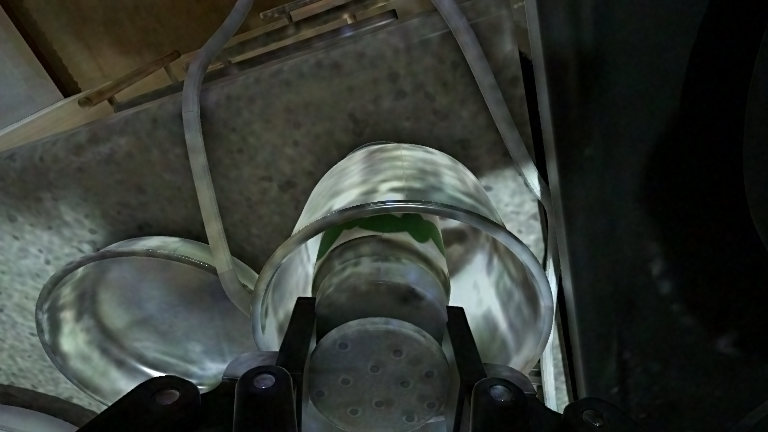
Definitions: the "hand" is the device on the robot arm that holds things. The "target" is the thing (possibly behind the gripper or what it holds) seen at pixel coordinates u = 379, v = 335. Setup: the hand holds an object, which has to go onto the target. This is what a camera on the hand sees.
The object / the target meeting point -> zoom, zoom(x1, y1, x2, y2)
zoom(200, 162, 470, 432)
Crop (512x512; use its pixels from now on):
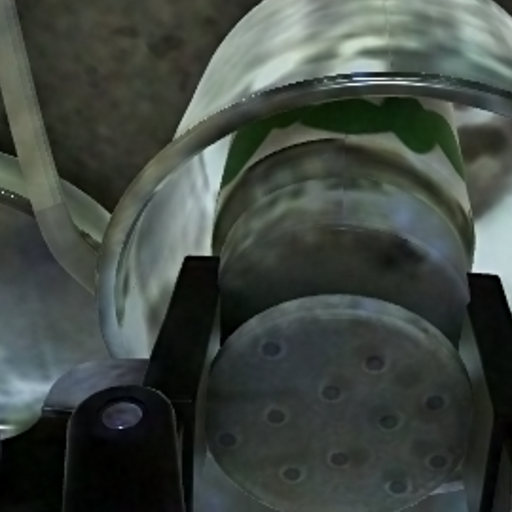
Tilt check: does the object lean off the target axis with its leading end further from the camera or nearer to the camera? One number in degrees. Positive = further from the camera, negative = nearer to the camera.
7
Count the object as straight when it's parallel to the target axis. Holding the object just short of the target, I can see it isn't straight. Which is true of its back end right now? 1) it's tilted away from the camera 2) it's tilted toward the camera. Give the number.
2
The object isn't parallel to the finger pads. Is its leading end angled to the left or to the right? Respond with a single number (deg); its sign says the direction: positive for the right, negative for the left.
1
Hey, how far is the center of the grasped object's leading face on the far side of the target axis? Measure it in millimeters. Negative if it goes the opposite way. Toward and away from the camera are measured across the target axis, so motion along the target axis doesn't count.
2.9
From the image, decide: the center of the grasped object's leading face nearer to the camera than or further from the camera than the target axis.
Further
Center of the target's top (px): (341, 328)
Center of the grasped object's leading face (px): (338, 400)
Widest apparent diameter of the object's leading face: 267 px
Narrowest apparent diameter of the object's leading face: 206 px
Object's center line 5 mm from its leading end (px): (337, 425)
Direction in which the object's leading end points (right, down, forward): [0.00, -0.40, 0.91]
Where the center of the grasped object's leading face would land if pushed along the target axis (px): (339, 341)
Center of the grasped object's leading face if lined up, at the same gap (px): (339, 386)
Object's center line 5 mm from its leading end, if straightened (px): (337, 429)
